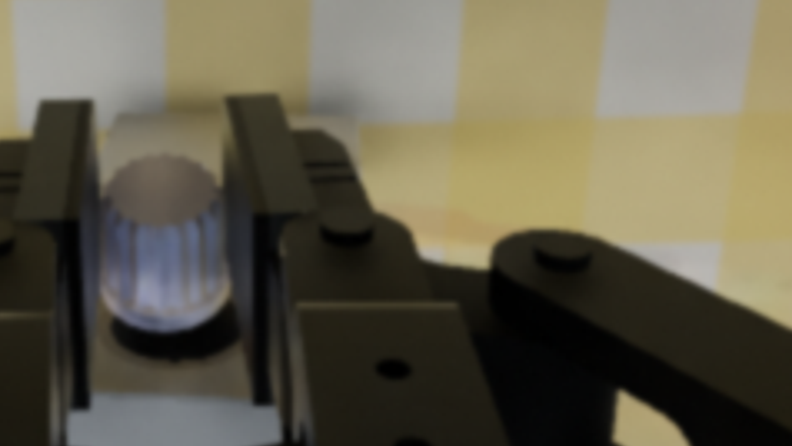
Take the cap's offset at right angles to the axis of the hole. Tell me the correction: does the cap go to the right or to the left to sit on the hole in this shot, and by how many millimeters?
To the right, 2 millimeters

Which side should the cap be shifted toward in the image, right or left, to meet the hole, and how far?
Right, 2 mm

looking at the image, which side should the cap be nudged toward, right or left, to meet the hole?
right

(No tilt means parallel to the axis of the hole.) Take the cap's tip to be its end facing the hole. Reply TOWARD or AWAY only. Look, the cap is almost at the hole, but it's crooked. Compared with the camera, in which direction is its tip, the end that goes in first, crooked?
AWAY

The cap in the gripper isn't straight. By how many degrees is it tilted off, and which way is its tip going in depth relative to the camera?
17°, tip away from the camera
